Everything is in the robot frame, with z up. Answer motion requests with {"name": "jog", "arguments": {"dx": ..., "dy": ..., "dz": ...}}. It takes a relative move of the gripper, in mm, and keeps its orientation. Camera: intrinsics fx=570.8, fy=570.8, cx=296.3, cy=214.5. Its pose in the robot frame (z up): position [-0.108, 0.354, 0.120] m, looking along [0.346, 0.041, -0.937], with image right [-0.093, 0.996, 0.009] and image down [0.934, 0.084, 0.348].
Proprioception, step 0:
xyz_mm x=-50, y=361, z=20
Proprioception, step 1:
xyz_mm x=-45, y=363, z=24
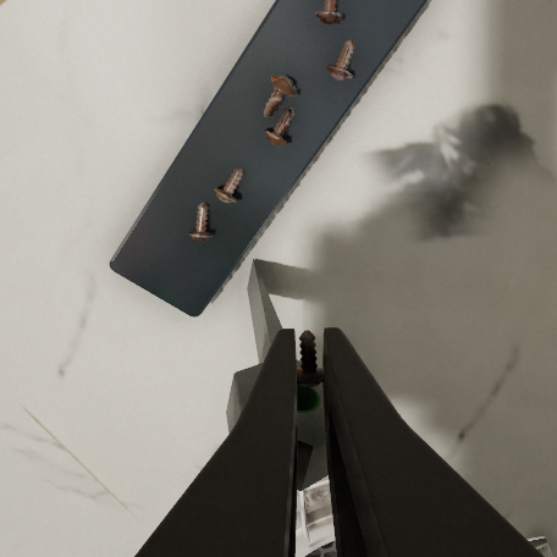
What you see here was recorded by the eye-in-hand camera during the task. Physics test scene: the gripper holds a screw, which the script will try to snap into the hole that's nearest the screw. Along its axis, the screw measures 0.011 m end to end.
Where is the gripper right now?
x=-45, y=363, z=24
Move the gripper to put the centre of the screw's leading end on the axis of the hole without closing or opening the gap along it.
{"name": "jog", "arguments": {"dx": 0, "dy": 0, "dz": -9}}
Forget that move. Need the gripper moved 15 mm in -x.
{"name": "jog", "arguments": {"dx": -15, "dy": 0, "dz": 0}}
